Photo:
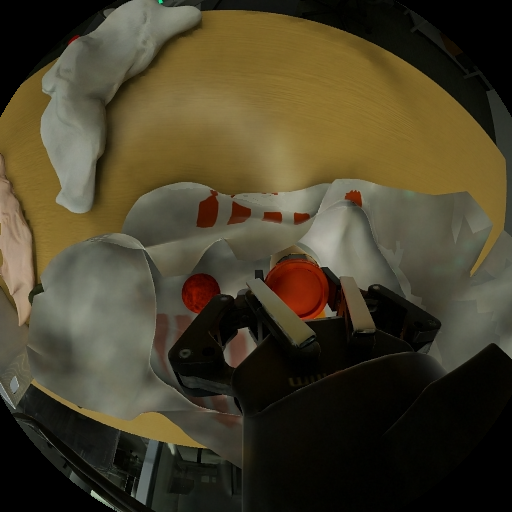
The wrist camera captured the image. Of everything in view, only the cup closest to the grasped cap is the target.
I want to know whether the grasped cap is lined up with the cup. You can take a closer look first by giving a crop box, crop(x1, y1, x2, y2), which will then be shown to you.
crop(210, 230, 340, 360)
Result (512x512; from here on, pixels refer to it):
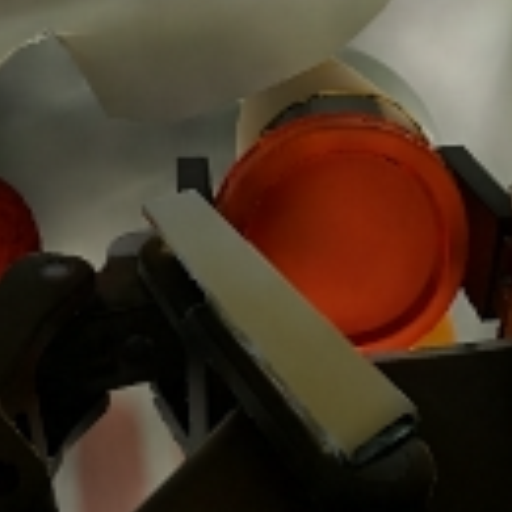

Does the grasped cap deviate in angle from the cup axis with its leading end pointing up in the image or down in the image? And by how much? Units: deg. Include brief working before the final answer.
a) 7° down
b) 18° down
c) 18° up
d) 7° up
Leading end at (338, 242)
10 mm back along its center line: (351, 258)
If it were straight, that would be at (352, 265)
The difference has a component of 6.2 px up in the image
At about 4.8 px/mm, that's 6.2 / 4.8 = 1.3 mm
Its back end leans asin(1.3 / 10) = 7° that way, so its leading end points down in the image
Answer: a

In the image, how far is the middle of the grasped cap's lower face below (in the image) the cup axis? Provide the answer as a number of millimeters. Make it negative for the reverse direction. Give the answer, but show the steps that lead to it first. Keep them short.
Leading end at (338, 242), cup at (341, 187)
Gap along the axis ≈ 22.3 mm
Pushed straight on, it lands at (312, 199)
Its miss has a component of 11.0 px down in the image
Scale that way ≈ 4.16 px/mm
Offset = 11.0 / 4.16 = 2.6 mm
Answer: 2.6
